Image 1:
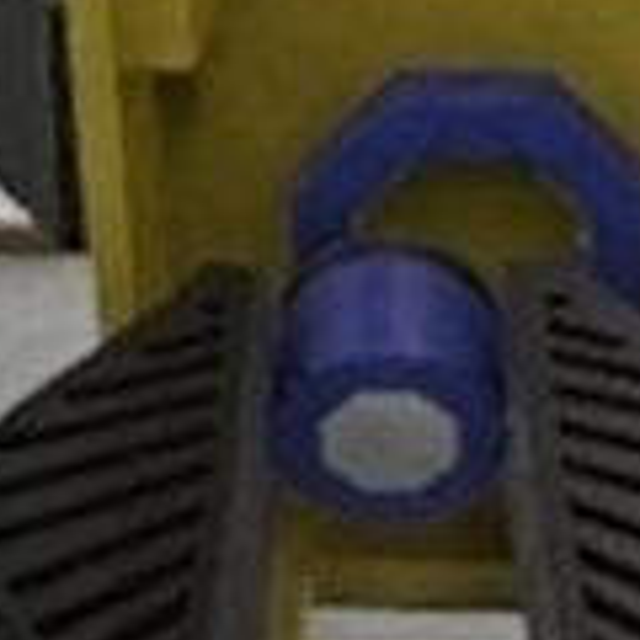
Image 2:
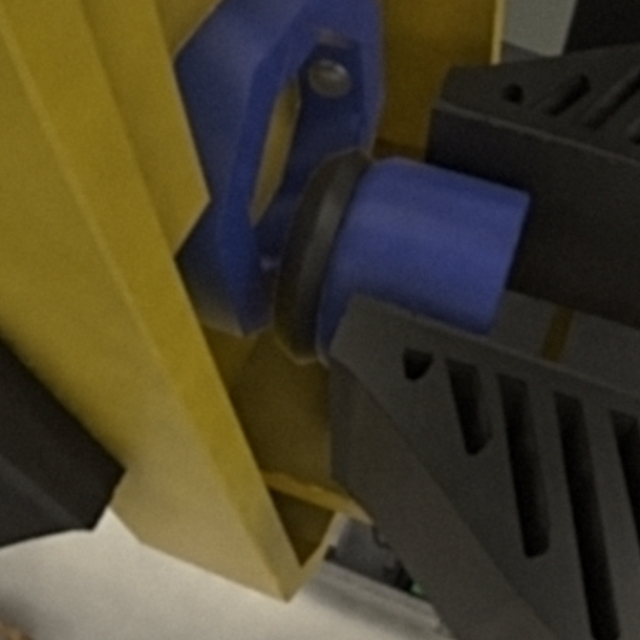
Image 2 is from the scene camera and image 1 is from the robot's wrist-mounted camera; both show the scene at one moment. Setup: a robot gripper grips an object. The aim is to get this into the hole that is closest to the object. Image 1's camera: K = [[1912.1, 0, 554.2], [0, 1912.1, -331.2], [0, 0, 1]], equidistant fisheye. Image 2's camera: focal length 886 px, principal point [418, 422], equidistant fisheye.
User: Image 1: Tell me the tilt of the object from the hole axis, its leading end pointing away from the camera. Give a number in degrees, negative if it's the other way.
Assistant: -4.9
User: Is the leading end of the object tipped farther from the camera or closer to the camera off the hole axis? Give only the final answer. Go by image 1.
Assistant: closer
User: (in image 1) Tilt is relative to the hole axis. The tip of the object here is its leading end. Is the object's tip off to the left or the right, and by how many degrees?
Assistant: The left, 4.6°
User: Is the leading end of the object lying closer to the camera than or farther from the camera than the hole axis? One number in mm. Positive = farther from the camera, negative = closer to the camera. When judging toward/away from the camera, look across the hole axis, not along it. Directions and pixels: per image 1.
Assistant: 4.6
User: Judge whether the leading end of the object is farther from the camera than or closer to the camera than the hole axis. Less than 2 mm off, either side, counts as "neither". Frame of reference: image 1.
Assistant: farther
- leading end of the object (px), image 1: [387, 311]
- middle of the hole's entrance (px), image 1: [470, 265]
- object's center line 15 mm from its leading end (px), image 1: [388, 410]
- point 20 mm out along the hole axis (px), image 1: [464, 381]
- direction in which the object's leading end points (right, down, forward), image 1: [-0.08, -0.33, 0.94]
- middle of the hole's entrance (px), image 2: [313, 158]
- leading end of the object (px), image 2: [306, 249]
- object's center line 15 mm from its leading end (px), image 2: [453, 291]
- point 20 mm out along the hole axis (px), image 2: [504, 210]
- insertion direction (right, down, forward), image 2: [-0.94, -0.31, 0.16]
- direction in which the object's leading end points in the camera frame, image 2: [-0.96, -0.29, 0.04]
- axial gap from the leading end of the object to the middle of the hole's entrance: 2.5 mm
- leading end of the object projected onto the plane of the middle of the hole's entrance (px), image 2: [283, 242]
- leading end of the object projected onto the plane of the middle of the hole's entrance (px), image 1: [388, 297]
